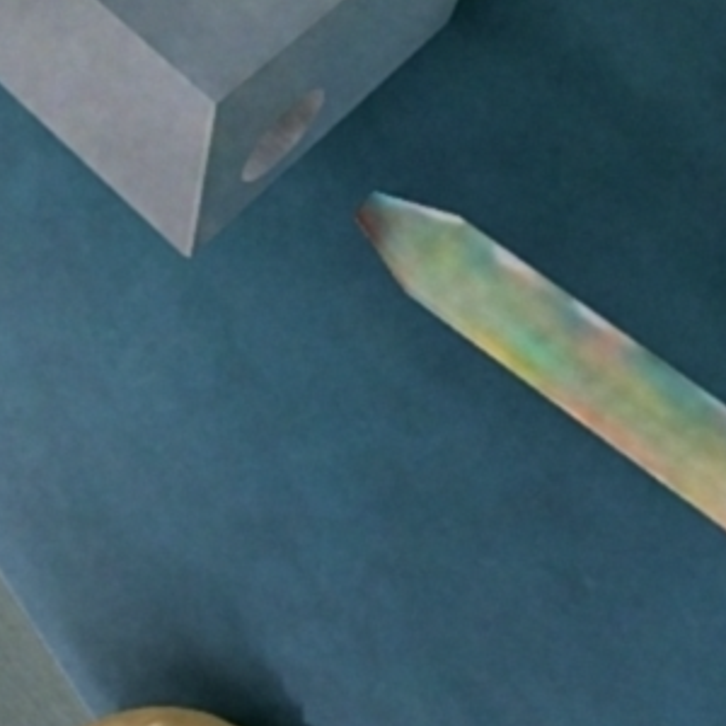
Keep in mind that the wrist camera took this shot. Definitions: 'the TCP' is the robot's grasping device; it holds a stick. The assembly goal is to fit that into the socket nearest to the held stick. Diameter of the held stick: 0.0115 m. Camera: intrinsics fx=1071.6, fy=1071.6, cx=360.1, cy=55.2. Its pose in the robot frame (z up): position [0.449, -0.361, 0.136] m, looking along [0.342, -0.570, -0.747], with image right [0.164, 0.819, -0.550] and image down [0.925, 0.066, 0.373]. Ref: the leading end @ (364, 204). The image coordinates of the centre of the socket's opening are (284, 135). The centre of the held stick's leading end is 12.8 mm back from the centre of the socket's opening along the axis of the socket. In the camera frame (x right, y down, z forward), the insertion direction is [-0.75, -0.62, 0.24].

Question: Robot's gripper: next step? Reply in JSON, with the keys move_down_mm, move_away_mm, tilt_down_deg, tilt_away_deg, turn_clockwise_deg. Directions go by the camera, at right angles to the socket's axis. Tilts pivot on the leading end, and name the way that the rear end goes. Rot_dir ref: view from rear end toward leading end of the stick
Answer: {"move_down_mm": 0.1, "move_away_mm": -4.5, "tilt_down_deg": 5, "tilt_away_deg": 1, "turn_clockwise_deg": 0}
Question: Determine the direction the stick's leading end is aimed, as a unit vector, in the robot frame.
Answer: [-0.55, -0.83, 0.05]
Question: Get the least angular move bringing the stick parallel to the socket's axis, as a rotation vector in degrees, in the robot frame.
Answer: [2, -2, -4]
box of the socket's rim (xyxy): [242, 88, 324, 181]
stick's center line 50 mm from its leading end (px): (706, 453)
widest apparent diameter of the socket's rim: 120 px
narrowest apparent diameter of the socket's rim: 30 px
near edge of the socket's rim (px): (272, 125)
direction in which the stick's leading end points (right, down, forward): [-0.80, -0.55, 0.25]
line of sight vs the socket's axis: 75.6 deg
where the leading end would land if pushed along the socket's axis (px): (290, 140)
